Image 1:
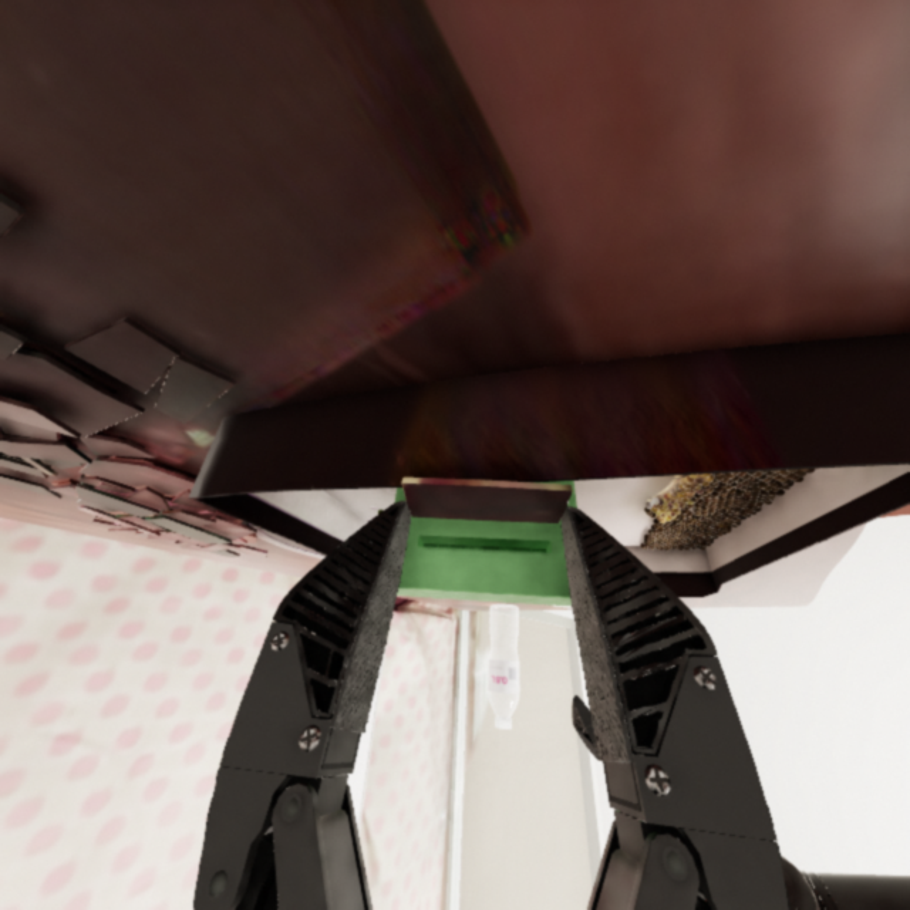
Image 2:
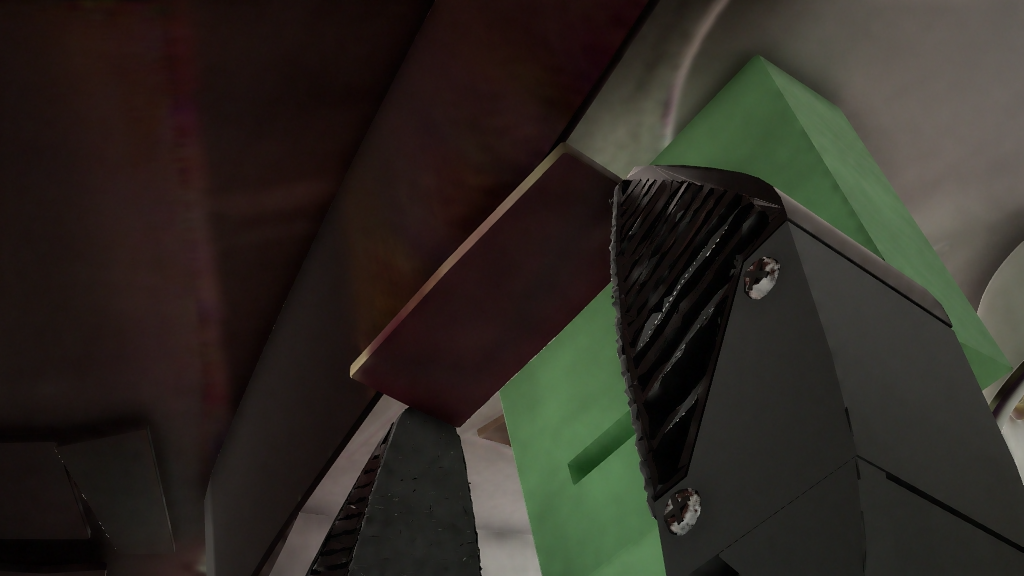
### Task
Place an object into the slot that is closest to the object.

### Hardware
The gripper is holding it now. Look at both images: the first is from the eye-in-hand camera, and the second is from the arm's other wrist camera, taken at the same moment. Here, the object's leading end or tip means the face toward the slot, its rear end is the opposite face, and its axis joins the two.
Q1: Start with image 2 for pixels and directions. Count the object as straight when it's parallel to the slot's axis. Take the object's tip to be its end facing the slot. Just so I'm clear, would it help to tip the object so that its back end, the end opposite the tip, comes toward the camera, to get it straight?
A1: Yes
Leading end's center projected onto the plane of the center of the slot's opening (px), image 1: [483, 539]
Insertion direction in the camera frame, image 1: [0.08, 0.51, 0.86]
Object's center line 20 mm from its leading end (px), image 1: [484, 489]
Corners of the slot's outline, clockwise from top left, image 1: [418, 535], [551, 540], [552, 552], [417, 546]
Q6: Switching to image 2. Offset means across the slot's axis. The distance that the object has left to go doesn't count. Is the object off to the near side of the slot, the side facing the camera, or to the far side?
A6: far
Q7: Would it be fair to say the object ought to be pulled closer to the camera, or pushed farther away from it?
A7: pulled
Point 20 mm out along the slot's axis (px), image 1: [483, 530]
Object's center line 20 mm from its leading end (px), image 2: [464, 280]
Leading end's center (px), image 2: [558, 331]
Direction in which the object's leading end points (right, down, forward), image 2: [0.79, 0.44, 0.43]
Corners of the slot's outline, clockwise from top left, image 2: [567, 463], [793, 266], [805, 289], [573, 486]
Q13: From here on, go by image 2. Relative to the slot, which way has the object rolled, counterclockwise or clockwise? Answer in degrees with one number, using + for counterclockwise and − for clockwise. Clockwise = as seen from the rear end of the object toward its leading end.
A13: -1
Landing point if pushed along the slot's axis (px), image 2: [672, 374]
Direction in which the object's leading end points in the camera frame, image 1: [0.05, 0.65, 0.76]
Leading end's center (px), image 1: [483, 518]
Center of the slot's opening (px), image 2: [675, 384]
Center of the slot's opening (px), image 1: [483, 543]
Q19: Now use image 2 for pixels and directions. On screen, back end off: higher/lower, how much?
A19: Higher, 7°
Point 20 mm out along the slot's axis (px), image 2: [596, 354]
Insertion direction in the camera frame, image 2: [0.78, 0.31, 0.55]
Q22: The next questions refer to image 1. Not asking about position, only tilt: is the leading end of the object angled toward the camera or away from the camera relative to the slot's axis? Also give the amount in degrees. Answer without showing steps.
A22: Toward, 10°
